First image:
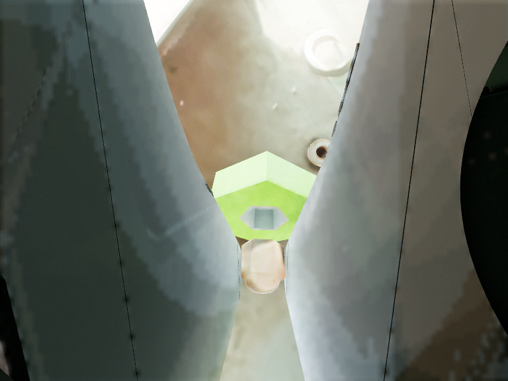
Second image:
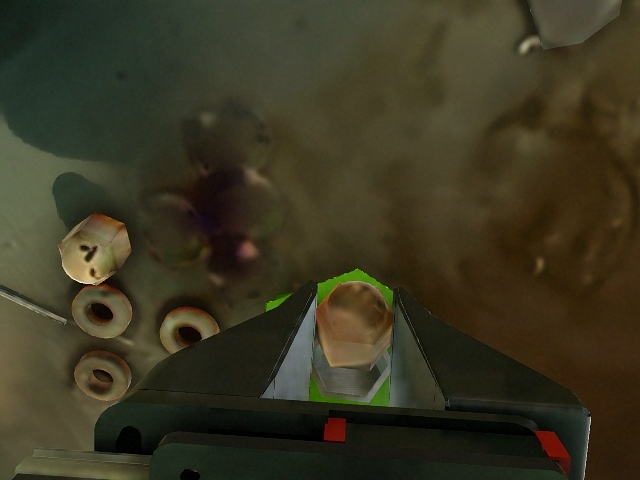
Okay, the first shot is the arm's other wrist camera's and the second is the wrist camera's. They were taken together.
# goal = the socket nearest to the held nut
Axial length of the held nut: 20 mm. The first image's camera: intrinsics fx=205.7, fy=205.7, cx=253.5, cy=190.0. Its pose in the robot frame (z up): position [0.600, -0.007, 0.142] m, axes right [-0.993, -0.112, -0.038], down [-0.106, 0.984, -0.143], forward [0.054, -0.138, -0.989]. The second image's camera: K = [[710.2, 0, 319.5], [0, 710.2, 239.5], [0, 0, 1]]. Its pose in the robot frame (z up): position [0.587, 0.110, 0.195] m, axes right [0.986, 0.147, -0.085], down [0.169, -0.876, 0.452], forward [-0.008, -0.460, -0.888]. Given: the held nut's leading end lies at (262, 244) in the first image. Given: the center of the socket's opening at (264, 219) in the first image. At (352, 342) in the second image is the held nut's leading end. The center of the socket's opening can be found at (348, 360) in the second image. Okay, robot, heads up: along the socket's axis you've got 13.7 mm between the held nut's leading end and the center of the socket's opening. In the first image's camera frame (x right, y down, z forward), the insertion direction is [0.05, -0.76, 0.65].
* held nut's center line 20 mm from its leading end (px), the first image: (261, 292)
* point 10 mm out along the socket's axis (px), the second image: (350, 346)
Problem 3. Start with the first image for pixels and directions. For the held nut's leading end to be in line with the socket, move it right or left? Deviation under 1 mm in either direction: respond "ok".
ok
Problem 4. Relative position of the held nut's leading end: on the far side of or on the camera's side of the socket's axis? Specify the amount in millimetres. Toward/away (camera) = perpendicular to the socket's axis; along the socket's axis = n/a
camera's side, 0.2 mm
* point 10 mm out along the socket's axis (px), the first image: (263, 237)
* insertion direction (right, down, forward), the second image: [-0.02, 0.51, 0.86]
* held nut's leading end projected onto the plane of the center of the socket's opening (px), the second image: (349, 361)
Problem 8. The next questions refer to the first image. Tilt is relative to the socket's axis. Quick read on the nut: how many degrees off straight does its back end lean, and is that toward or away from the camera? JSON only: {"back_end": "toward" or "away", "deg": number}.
{"back_end": "away", "deg": 8}
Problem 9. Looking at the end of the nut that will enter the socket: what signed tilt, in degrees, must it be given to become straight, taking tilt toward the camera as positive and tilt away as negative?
-8°
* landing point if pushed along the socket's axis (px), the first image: (263, 218)
